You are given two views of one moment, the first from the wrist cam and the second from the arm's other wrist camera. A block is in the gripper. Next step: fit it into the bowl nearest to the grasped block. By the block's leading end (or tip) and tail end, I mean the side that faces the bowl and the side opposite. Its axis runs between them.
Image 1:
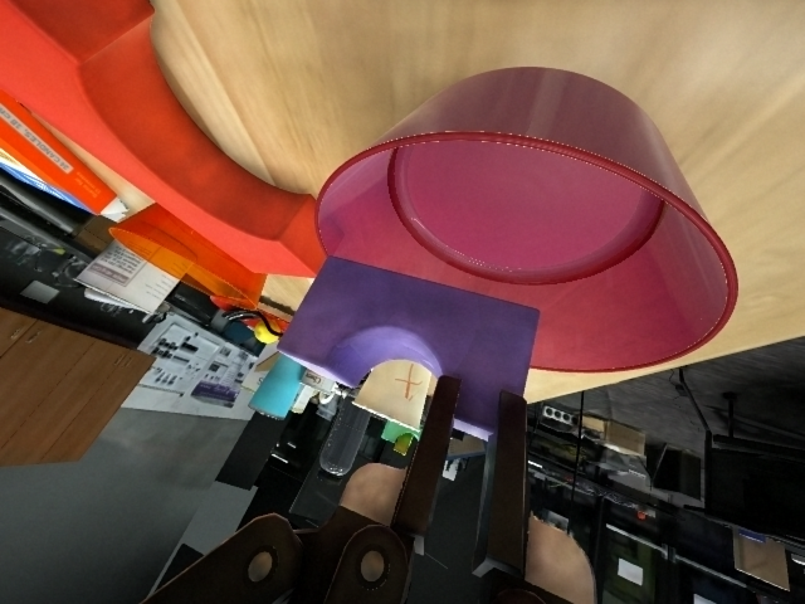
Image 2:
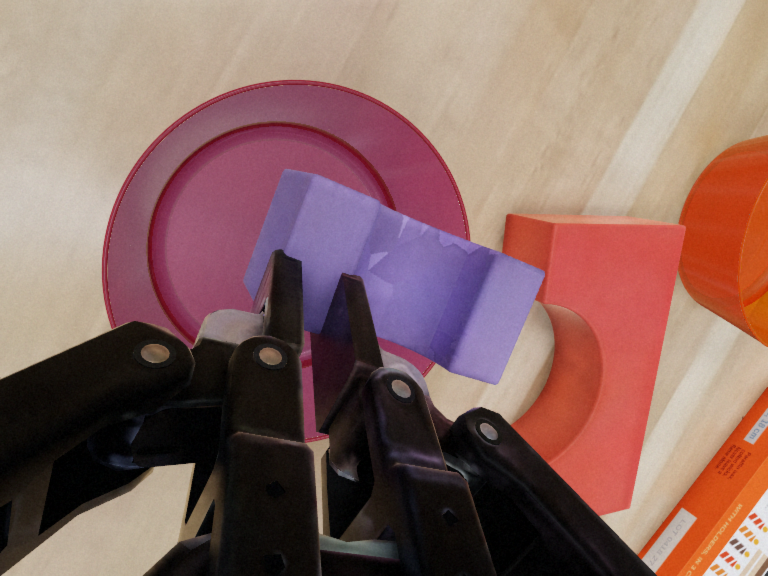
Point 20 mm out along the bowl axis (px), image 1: (457, 354)
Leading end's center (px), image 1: (427, 302)
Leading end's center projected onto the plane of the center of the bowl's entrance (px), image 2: (369, 264)

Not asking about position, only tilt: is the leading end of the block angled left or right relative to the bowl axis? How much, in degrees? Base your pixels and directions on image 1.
1° left
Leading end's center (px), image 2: (369, 264)

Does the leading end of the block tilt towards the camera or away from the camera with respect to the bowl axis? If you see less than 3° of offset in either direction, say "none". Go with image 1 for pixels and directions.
none
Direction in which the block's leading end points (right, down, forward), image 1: [0.35, -0.85, 0.38]
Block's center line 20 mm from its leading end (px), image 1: (409, 349)
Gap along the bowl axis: 1 mm
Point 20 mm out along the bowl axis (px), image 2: (326, 293)
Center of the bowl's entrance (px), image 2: (309, 277)
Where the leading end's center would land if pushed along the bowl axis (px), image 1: (427, 300)
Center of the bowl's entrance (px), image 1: (474, 300)

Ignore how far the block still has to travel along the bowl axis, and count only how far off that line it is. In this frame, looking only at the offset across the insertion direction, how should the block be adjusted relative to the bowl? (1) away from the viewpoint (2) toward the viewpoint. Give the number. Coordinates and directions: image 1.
2

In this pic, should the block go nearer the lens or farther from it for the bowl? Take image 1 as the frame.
Nearer
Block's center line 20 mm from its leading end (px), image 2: (391, 277)
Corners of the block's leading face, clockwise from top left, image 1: (327, 252), (542, 307), (516, 346), (355, 299)
